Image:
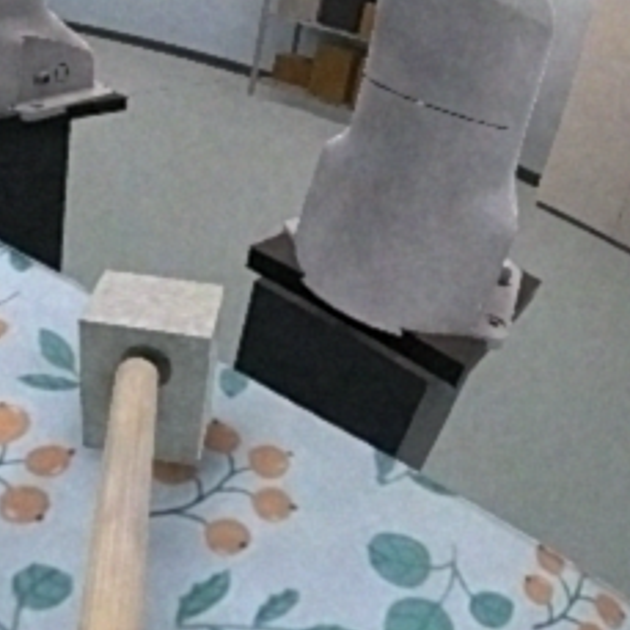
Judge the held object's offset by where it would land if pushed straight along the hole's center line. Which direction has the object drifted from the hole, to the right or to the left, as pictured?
It has drifted to the left.

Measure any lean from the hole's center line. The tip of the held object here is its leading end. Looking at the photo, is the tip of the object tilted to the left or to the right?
To the left.

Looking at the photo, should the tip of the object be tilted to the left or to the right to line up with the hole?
To the right.

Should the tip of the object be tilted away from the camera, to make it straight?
No

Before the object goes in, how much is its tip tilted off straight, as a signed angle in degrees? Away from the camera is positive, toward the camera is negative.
+6°
